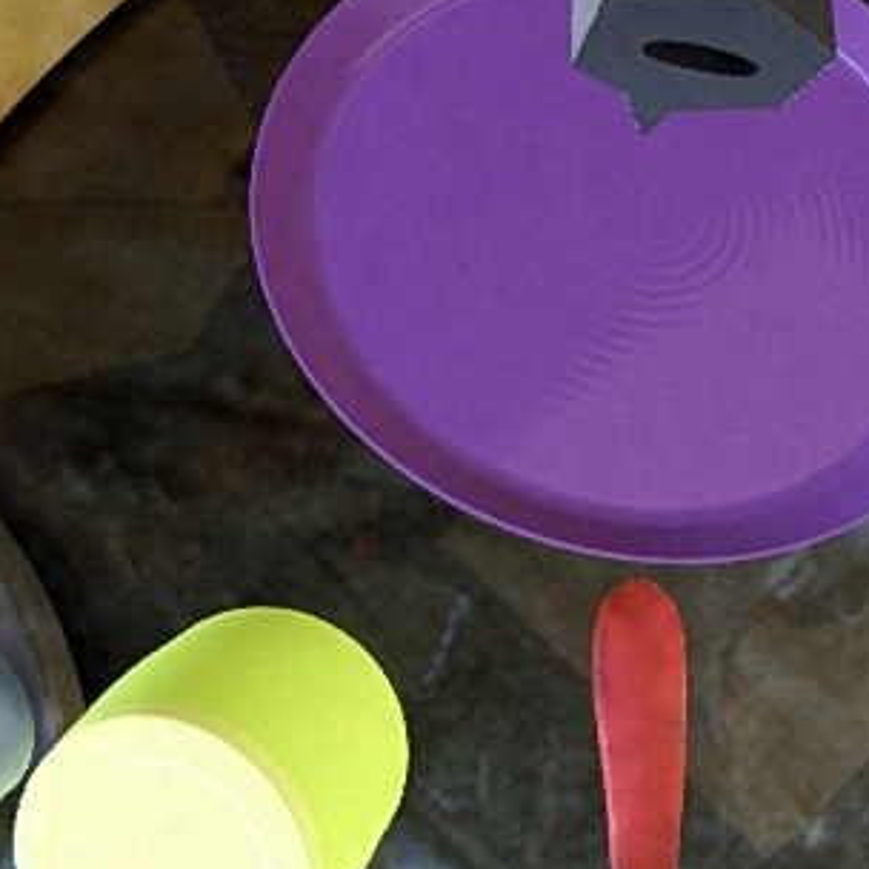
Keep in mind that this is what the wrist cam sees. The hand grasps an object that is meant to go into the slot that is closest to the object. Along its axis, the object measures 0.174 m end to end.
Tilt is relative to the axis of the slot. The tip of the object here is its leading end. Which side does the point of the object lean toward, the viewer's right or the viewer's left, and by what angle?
The viewer's left, 4°
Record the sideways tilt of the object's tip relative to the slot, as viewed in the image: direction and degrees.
Left, 4°
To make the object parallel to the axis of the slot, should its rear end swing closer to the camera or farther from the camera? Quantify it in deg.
Farther, 10°
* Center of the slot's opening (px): (701, 58)
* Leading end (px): (638, 578)
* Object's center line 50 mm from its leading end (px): (635, 831)
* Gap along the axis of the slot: 118 mm
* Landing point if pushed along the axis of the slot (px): (652, 56)
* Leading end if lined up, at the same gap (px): (689, 582)
